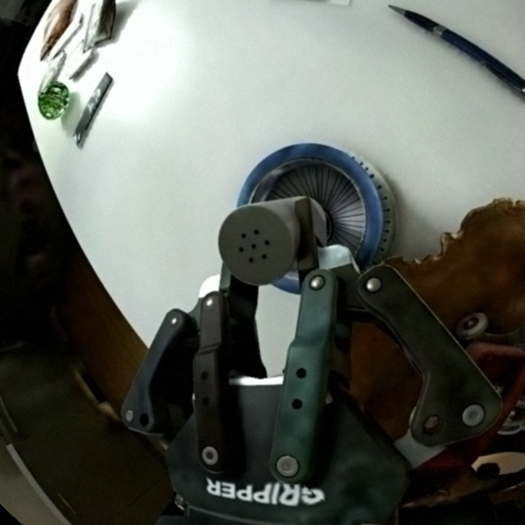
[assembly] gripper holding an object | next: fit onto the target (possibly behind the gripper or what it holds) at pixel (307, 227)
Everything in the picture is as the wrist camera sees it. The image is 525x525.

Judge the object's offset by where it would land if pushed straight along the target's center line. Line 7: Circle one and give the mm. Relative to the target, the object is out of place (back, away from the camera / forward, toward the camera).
Back, away from the camera, 1 mm
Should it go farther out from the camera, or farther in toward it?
Farther in toward the camera, 1 mm.
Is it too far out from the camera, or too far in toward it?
Too far out from the camera, 1 mm.
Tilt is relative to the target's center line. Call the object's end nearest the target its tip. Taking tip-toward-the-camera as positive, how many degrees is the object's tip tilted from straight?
-3 degrees
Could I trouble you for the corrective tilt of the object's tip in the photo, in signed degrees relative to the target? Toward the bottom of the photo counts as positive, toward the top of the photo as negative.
+6°
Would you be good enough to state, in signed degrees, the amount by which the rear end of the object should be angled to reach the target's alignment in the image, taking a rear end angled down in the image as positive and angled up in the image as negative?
-6°
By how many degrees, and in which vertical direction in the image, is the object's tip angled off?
6° up
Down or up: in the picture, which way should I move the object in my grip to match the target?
down
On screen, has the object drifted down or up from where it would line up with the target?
Up
